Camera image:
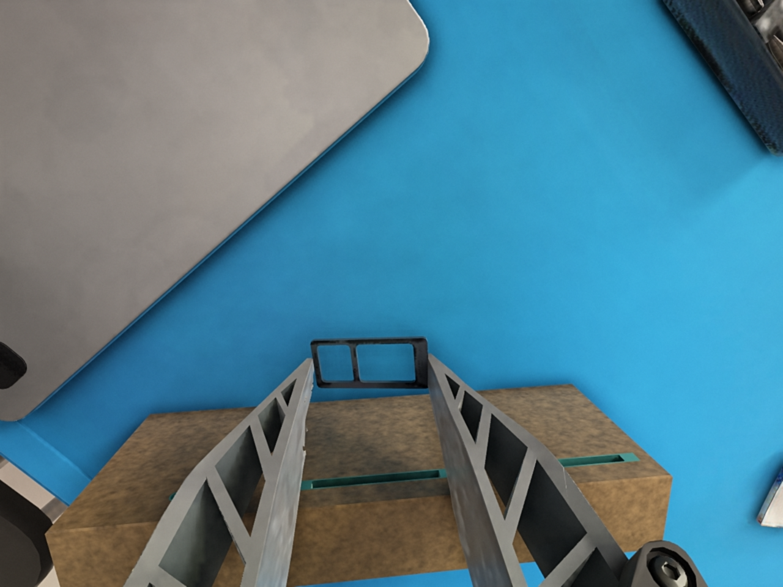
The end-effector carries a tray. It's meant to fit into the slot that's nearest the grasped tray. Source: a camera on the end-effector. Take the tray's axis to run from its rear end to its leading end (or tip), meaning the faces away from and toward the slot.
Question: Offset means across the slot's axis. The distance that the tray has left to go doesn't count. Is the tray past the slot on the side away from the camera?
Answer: Yes
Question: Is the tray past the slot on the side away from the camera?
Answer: Yes
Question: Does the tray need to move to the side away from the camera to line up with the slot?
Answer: No
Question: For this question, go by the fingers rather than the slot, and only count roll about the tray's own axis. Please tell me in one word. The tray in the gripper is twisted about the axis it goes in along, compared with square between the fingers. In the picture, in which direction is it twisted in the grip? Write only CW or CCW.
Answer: CW
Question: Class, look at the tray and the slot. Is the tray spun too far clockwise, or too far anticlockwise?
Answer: clockwise
